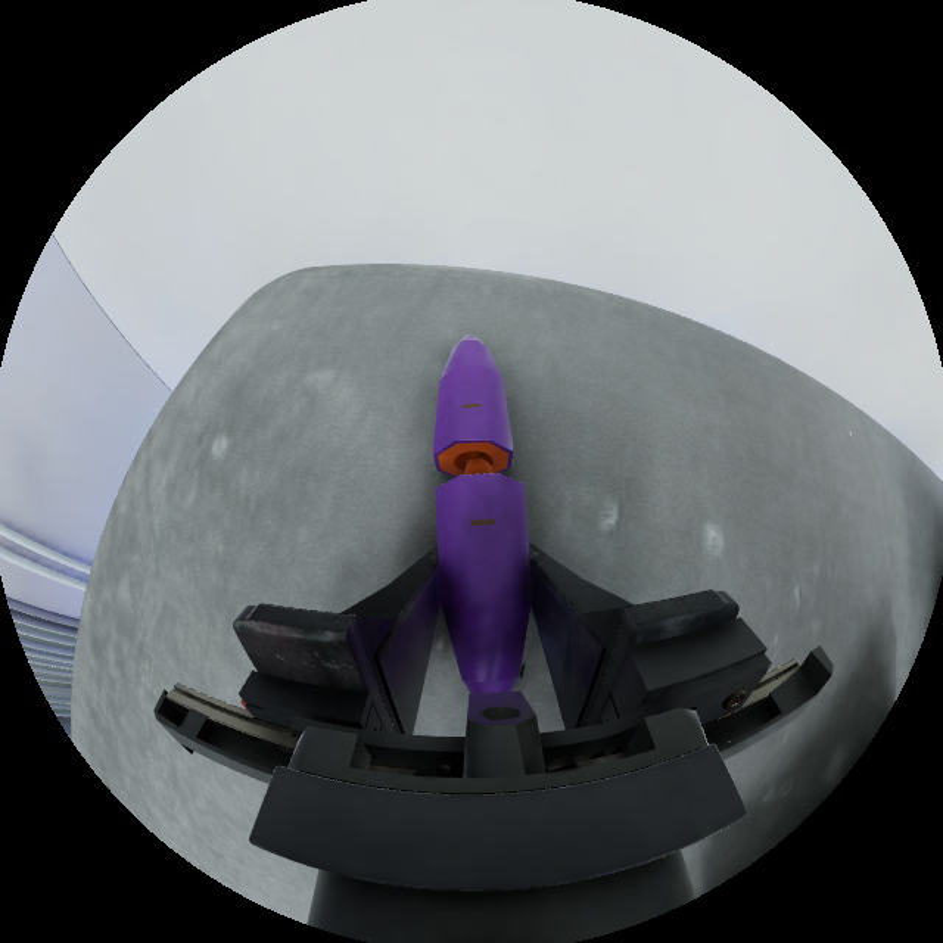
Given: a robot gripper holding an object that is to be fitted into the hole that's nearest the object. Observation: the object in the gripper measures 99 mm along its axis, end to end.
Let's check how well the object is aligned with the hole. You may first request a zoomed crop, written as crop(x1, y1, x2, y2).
crop(390, 410, 540, 560)
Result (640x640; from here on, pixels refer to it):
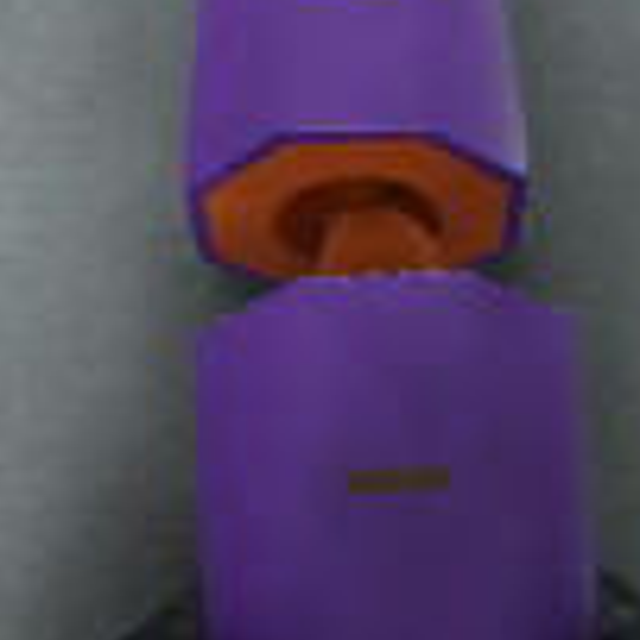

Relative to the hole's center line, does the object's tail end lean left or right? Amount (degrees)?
1.3° right

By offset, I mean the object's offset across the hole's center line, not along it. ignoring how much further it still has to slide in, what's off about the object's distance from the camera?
it's too close

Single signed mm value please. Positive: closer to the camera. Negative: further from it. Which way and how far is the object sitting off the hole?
4

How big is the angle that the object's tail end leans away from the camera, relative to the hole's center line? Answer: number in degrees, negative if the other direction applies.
-0.2

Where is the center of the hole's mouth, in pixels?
(357, 221)

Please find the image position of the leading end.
(375, 217)

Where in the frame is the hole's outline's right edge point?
(440, 218)

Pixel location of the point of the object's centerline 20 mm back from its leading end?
(387, 405)

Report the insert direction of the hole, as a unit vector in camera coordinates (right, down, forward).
[-0.02, -0.89, 0.46]

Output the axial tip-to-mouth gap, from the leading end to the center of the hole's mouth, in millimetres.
2

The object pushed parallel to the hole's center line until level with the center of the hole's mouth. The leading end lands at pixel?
(375, 198)
